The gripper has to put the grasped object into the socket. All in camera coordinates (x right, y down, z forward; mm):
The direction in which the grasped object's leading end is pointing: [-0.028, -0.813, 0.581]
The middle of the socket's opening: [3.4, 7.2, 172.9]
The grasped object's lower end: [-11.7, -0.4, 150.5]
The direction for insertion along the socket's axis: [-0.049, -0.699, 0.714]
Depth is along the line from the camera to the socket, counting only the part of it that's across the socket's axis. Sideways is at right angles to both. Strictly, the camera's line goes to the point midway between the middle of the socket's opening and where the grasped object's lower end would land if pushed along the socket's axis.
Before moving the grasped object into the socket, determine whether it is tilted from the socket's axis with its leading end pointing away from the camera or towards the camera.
towards
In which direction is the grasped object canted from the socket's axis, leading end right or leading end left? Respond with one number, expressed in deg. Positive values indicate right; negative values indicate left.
1.3
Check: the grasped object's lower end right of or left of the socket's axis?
left
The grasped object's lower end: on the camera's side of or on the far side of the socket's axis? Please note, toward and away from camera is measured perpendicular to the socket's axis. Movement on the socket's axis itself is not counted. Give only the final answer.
camera's side
